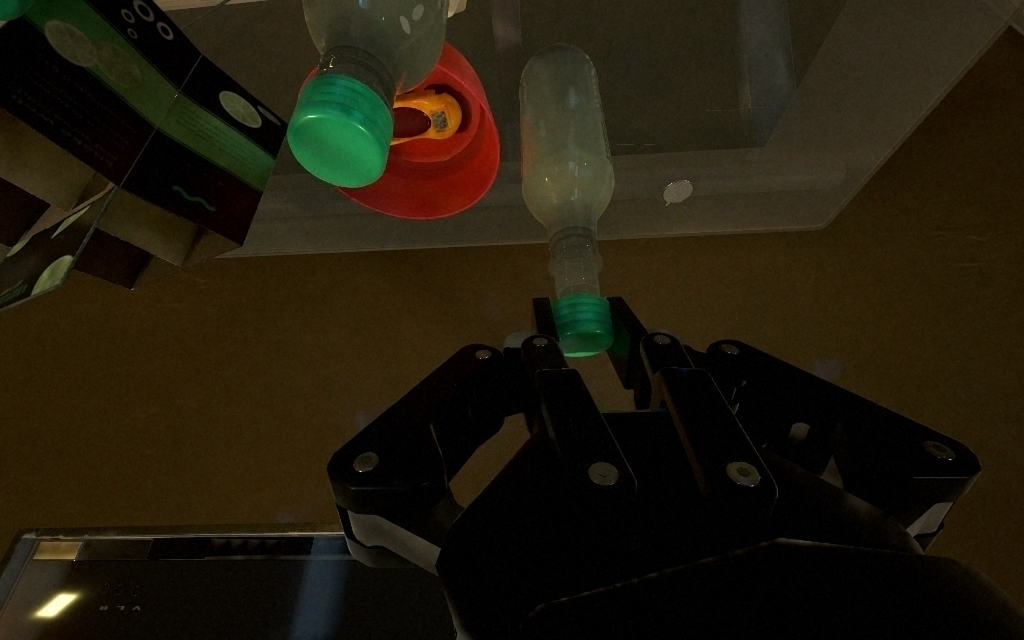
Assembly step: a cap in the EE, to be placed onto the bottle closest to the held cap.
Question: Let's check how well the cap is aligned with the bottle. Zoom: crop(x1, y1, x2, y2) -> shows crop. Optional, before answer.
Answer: crop(490, 230, 660, 400)
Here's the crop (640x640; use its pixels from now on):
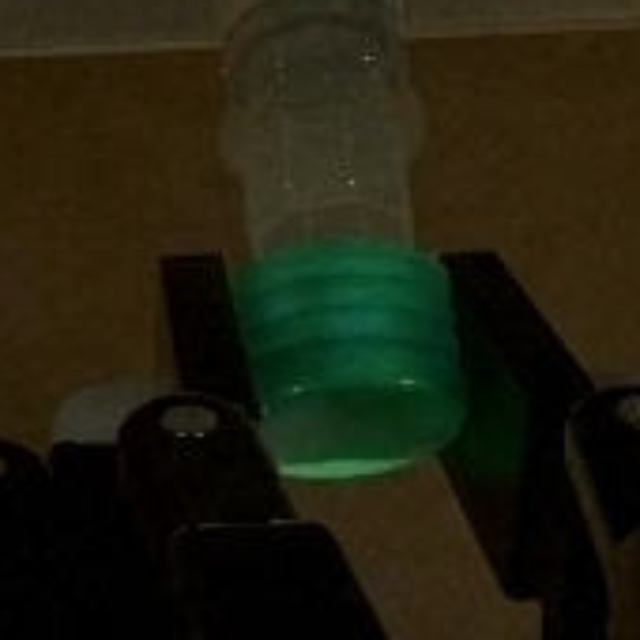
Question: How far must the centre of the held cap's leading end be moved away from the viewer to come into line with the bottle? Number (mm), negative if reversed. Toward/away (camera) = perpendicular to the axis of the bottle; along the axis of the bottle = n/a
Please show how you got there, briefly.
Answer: Leading end at (330, 294), bottle at (332, 243)
Gap along the axis ≈ 13.0 mm
Pushed straight on, it lands at (321, 195)
Its miss has a component of 49.2 px toward the viewer
Scale that way ≈ 4.63 px/mm
Offset = 49.2 / 4.63 = 10.6 mm
Final answer: 10.6
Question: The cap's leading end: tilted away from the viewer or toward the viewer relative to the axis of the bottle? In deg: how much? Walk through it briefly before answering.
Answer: If it were straight, the cap would be seen about 60° from end-on
It's seen about 62° from end-on
Its back end leans 62 - 60 = 2° away from the viewer, so its leading end points toward the viewer
Final answer: toward, 2°
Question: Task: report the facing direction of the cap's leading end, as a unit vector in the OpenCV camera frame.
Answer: [-0.03, -0.89, 0.45]
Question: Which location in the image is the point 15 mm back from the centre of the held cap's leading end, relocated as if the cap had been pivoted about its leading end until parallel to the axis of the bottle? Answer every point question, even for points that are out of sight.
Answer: (342, 418)
